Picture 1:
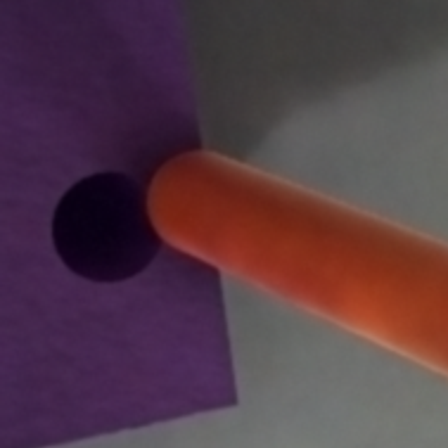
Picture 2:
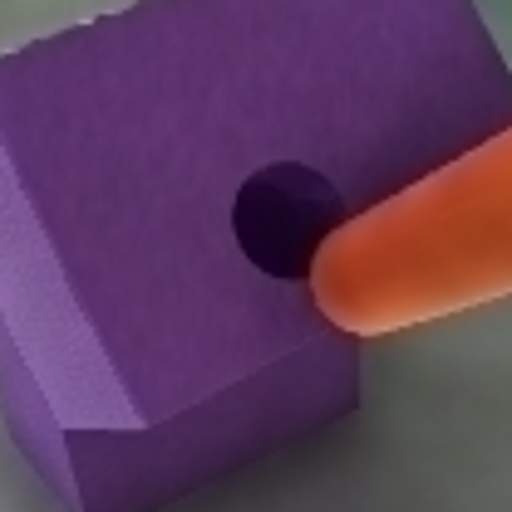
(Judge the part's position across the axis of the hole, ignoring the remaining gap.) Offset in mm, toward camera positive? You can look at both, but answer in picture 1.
-4 mm
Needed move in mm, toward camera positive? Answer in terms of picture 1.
4 mm
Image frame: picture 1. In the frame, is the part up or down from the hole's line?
It's up from the line in the frame.
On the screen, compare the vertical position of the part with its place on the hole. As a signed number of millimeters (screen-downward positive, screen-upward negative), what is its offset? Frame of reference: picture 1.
-5 mm
